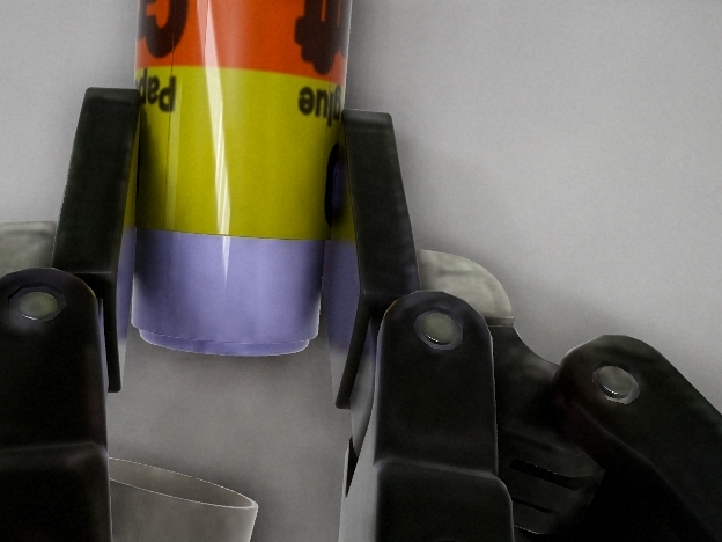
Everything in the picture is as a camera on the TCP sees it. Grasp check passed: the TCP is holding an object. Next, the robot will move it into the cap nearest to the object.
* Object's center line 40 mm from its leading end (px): (242, 58)
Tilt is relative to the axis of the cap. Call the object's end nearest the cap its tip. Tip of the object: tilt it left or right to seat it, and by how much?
Left by 12°
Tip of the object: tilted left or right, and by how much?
Right by 12°
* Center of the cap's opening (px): (162, 480)
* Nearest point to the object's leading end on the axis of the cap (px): (201, 336)
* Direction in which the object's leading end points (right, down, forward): [-0.07, 0.99, 0.14]
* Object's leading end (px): (224, 342)
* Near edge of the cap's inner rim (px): (157, 492)
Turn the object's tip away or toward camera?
toward
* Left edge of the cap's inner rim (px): (70, 456)
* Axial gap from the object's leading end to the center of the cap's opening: 22 mm
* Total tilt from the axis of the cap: 16°
